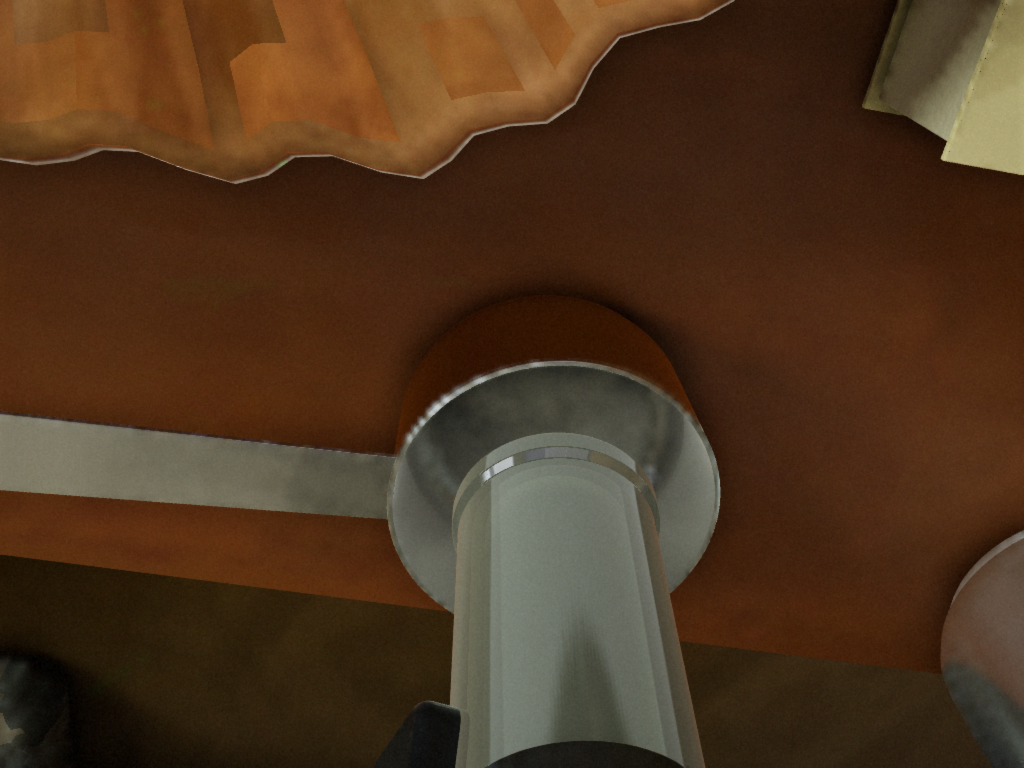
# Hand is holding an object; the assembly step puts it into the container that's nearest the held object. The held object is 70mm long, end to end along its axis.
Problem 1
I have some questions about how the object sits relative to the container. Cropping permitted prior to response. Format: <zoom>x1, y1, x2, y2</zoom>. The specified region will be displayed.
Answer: <zoom>220, 158, 830, 768</zoom>
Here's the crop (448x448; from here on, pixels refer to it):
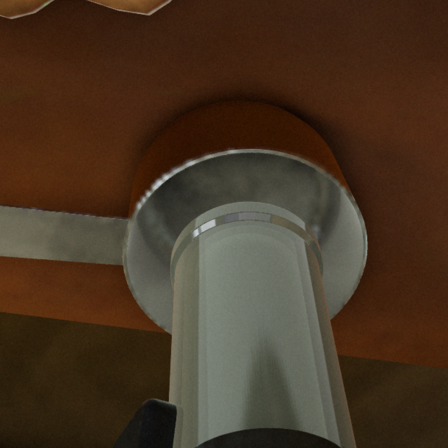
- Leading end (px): (245, 262)
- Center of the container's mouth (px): (245, 258)
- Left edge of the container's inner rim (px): (127, 274)
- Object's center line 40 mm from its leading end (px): (257, 408)
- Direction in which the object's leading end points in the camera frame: [-0.01, -0.53, 0.85]
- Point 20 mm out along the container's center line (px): (253, 316)
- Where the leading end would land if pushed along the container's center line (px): (245, 258)
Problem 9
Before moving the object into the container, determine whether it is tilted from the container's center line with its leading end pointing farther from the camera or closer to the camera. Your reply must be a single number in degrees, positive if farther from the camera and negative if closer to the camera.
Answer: -4
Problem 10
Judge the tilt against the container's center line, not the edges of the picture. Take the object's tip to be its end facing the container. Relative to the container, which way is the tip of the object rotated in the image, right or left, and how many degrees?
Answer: Right, 2 degrees
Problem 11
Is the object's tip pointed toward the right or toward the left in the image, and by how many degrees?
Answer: Toward the right, 2°
